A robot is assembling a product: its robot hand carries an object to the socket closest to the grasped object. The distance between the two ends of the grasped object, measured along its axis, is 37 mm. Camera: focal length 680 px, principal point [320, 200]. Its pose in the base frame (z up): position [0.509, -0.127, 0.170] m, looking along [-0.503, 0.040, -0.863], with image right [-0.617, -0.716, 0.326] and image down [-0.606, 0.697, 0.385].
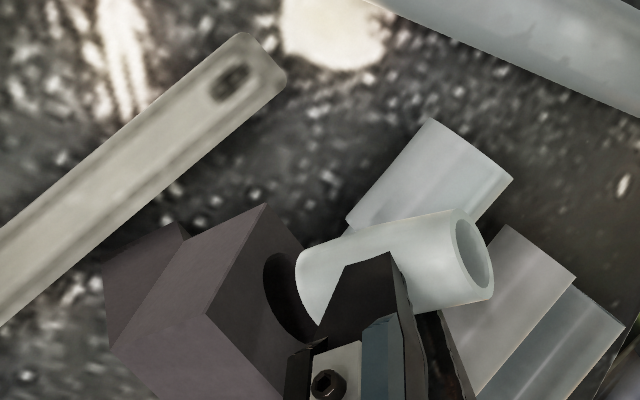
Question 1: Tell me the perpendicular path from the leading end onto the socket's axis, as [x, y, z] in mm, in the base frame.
[1.7, 0.5, 0.7]
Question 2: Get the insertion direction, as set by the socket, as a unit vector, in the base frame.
[0.00, 0.82, -0.57]
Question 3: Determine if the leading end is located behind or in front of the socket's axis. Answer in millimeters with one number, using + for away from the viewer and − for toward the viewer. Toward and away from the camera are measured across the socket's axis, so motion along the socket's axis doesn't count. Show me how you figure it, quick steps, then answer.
Leading end at [324, 291], socket at [296, 298]
Gap along the axis ≈ 6.6 mm
Pushed straight in, it lands at [301, 299]
Its miss has a component of 4.6 px away from the viewer
Scale that way ≈ 2.6 px/mm
Offset = 4.6 / 2.6 = 1.8 mm
Answer: 1.8
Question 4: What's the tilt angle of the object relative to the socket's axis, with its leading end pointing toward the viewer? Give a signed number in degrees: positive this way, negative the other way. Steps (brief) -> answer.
Leading end at [324, 291]
30 mm back along its center line: [442, 261]
If it were straight, that would be at [439, 249]
The difference has a component of 1.3 px toward the viewer
At about 2.04 px/mm, that's 1.3 / 2.04 = 0.6 mm
Its tail end leans asin(0.6 / 30) = 1° that way, so its leading end points away from the viewer
Answer: -1
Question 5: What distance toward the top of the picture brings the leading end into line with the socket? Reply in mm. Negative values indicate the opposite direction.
0.6
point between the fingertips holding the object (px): [392, 254]
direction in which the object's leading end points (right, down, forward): [-0.79, 0.28, 0.55]
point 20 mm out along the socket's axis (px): [367, 272]
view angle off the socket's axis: 53°
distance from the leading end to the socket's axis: 1.9 mm
